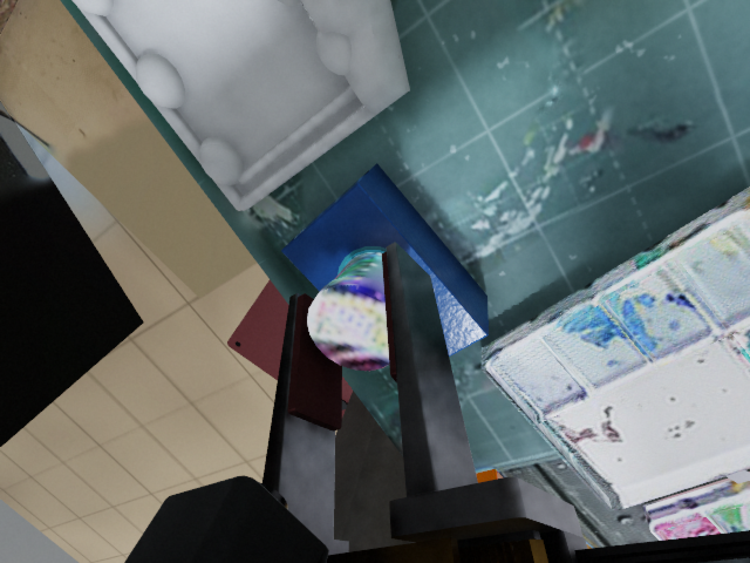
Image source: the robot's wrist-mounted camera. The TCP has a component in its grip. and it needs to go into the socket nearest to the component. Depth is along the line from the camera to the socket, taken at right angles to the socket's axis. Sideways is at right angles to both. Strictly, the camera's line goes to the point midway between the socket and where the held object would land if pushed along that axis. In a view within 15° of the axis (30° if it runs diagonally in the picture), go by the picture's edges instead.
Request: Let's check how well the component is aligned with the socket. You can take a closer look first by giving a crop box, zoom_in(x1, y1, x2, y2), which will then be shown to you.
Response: zoom_in(290, 190, 510, 410)
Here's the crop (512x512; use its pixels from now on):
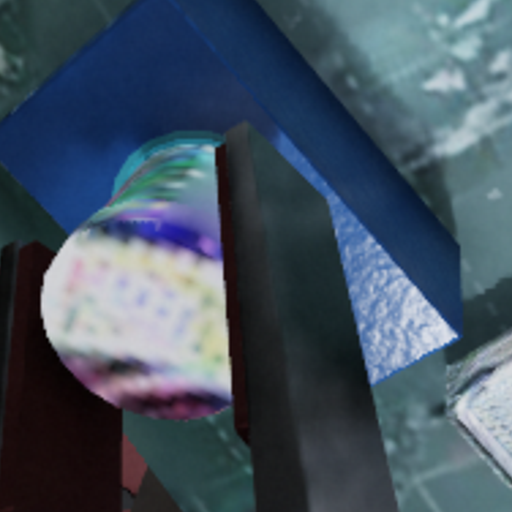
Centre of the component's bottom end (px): (203, 221)
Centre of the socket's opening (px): (201, 217)
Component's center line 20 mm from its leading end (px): (172, 286)
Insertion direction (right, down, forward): [0.22, -0.46, 0.86]
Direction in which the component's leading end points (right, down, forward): [0.23, -0.47, 0.85]

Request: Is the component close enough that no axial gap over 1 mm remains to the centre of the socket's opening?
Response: No
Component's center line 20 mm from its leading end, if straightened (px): (174, 285)
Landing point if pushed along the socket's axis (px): (224, 175)

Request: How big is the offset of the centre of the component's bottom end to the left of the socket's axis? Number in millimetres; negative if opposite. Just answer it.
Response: -0.6

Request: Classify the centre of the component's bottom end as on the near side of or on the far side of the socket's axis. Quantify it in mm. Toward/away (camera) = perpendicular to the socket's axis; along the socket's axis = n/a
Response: Near side, 10.0 mm

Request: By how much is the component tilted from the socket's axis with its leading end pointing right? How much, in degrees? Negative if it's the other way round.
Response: 1
